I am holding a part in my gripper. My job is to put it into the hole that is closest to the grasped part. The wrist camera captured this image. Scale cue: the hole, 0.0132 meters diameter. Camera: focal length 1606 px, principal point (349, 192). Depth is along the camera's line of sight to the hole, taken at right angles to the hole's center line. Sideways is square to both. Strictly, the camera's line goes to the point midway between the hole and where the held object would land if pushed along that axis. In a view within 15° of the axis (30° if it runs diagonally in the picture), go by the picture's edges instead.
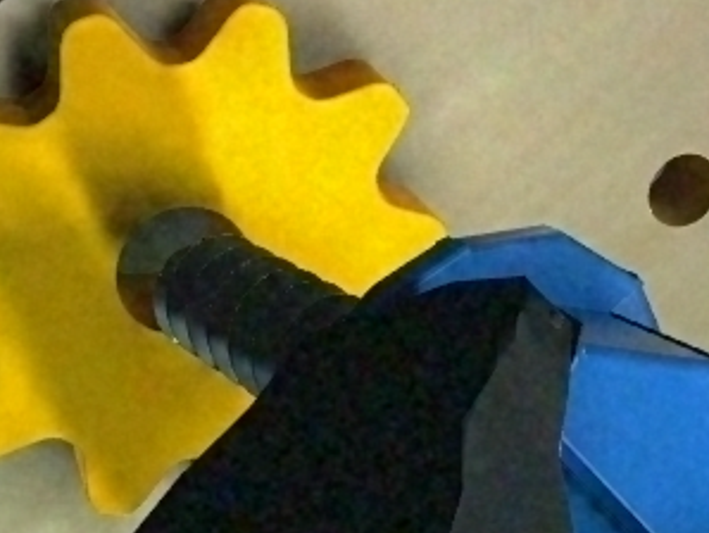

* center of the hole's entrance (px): (184, 271)
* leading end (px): (202, 292)
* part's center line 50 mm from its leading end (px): (532, 490)
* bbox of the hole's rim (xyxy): [116, 207, 251, 333]
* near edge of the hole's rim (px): (154, 216)
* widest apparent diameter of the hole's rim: 138 px
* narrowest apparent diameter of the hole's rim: 123 px
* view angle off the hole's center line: 26°
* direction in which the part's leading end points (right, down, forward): [-0.53, -0.22, 0.82]
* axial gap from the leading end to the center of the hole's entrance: 5.1 mm
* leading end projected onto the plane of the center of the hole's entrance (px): (191, 271)
